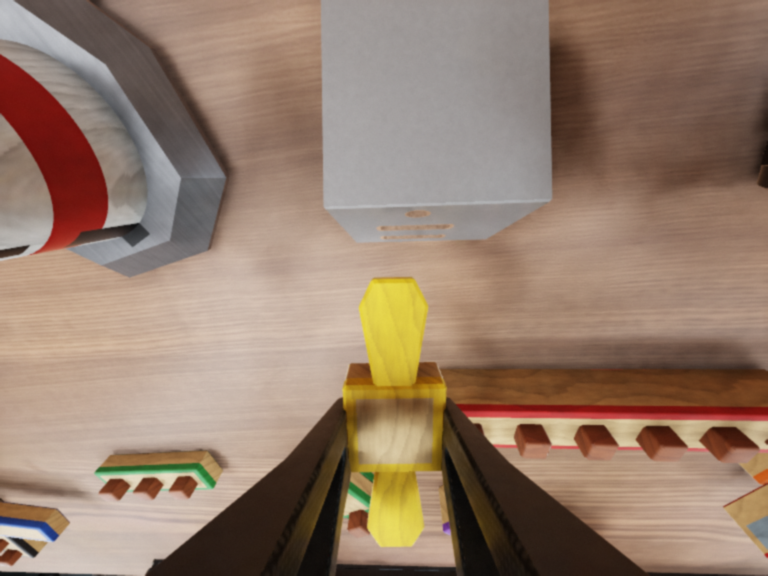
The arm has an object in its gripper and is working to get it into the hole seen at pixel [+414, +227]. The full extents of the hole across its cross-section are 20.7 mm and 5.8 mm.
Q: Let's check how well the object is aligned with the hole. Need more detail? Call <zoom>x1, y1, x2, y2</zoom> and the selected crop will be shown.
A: <zoom>120, 156, 540, 576</zoom>
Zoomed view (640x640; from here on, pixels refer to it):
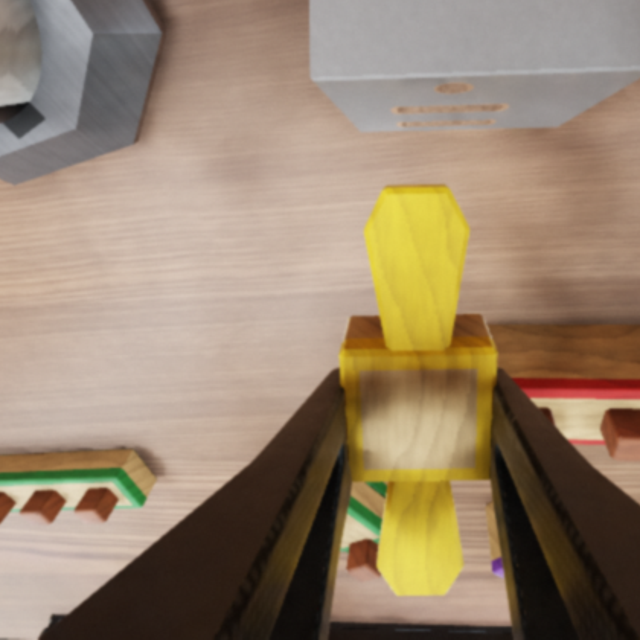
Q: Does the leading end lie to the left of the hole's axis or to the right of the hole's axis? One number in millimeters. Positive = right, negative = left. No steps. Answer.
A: -6.6
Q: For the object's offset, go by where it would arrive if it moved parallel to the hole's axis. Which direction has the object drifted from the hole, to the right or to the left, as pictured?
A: It has drifted to the left.
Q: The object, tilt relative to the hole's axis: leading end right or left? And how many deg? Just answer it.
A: 0.7° right
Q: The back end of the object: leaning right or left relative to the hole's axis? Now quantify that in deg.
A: 0.7° left
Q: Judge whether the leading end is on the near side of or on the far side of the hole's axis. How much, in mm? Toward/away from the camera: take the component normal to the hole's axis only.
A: 5.4 mm to the near side
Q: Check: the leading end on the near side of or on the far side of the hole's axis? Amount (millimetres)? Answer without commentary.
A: 5.4 mm to the near side
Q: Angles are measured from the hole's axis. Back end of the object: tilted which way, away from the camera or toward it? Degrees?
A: Away from the camera, 12.6°
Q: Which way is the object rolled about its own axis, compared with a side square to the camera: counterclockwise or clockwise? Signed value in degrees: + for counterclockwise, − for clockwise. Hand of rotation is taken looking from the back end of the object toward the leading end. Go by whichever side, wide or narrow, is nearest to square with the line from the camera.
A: -1.8
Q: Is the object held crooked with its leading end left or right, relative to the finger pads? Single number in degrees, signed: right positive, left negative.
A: -0.7
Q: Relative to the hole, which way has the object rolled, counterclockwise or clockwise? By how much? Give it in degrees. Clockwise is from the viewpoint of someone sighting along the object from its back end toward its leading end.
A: 3.4° clockwise
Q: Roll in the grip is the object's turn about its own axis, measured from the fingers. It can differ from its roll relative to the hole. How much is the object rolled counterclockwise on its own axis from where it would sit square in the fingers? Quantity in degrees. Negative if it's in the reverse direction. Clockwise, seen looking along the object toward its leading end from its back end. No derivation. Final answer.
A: -1.6
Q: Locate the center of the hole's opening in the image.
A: (449, 109)
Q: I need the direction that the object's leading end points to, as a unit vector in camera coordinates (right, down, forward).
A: [-0.02, -0.98, -0.21]
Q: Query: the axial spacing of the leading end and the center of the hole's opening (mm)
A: 15.4
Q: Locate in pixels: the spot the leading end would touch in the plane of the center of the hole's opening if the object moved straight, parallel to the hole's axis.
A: (414, 103)
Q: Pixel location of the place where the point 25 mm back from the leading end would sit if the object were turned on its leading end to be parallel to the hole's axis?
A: (418, 320)
